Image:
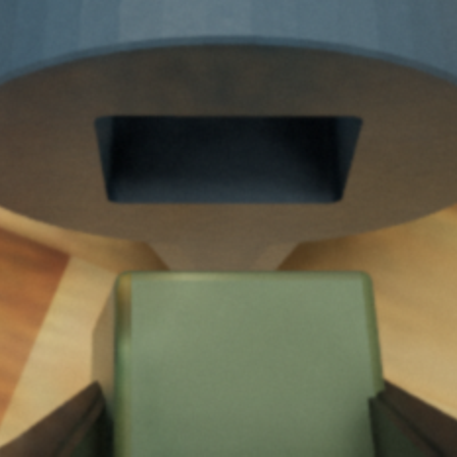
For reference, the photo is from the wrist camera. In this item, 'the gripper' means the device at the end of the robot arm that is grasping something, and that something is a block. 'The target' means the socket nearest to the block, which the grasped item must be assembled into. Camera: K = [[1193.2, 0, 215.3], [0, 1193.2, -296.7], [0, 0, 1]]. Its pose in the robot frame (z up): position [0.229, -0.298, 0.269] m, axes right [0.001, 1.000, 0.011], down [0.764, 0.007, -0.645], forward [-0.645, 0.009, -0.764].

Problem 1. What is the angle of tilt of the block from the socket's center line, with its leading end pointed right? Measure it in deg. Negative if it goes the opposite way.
-2
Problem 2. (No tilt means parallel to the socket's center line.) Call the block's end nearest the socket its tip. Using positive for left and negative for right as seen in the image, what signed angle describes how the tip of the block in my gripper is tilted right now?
2°
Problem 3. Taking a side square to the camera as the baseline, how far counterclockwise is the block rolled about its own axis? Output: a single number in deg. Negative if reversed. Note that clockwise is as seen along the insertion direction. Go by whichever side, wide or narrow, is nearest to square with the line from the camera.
-10
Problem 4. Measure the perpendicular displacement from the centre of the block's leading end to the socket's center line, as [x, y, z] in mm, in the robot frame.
[0.0, 0.4, -1.8]
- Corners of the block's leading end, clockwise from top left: (114, 267), (374, 268), (315, 324), (91, 324)
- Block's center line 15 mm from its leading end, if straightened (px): (224, 440)
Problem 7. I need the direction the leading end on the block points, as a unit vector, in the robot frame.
[-1.00, -0.03, 0.03]
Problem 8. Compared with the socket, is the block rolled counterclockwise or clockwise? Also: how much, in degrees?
Clockwise, 9 degrees
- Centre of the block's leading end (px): (224, 298)
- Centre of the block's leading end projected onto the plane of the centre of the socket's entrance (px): (223, 158)
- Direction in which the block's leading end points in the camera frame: [-0.04, -0.78, 0.62]
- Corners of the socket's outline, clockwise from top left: (90, 115), (364, 116), (341, 203), (108, 203)
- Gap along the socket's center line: 17.0 mm
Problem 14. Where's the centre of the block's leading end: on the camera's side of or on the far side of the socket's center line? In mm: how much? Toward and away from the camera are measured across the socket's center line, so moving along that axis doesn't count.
Camera's side, 1.8 mm
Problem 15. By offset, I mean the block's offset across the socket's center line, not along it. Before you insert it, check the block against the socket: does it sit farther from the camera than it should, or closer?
Closer
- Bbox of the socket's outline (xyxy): [90, 115, 364, 203]
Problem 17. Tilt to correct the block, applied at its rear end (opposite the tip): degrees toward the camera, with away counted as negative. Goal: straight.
2°
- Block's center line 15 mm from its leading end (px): (229, 441)
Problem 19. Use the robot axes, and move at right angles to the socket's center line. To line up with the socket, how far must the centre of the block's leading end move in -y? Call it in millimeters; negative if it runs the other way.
-0.4
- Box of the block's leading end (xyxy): [91, 267, 374, 324]
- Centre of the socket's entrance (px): (226, 163)
